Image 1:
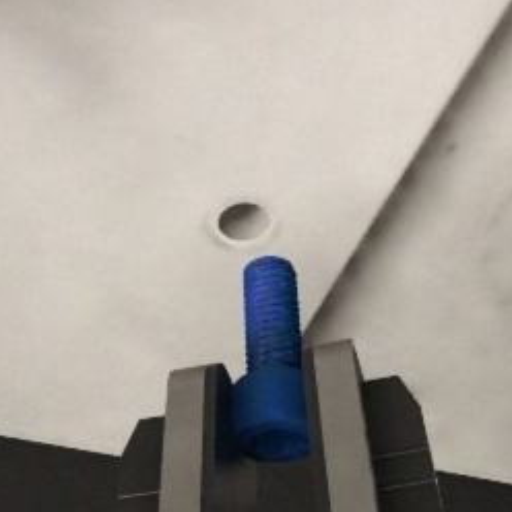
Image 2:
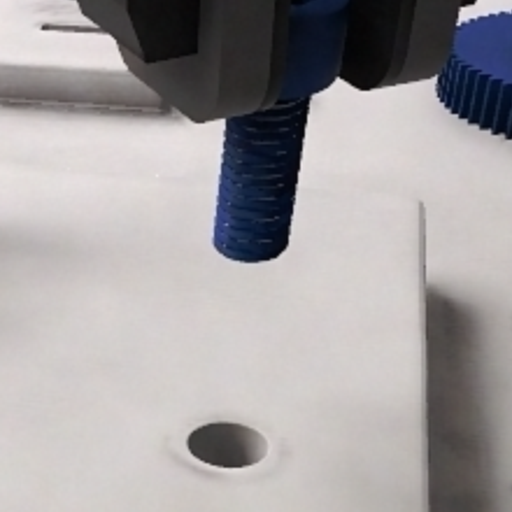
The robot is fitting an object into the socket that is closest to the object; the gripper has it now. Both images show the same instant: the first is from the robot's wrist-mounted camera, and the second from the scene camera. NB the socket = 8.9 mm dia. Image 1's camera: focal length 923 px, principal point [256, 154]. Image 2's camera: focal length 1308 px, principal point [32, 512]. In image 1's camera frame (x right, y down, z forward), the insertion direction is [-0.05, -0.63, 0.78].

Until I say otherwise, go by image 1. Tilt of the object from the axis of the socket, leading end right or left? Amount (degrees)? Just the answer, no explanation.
1° right
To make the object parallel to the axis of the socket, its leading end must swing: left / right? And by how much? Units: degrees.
1° left
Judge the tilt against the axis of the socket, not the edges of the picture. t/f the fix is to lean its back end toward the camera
true
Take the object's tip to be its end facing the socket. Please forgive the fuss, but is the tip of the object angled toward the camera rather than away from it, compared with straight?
Yes
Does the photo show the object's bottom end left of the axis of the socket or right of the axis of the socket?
right
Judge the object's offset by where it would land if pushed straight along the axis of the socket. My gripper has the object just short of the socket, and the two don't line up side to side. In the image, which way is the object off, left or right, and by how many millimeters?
Right, 4 mm
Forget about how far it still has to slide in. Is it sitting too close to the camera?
Yes
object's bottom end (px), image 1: [269, 272]
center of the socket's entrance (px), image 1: [244, 222]
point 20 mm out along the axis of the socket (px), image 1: [249, 308]
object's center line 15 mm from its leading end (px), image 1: [274, 357]
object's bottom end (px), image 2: [250, 244]
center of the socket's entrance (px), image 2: [228, 443]
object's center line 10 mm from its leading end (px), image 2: [260, 161]
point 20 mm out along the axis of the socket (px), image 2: [243, 283]
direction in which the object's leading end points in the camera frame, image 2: [0.01, 0.71, 0.71]
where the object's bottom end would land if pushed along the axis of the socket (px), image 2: [234, 402]
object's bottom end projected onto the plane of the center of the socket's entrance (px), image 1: [261, 186]
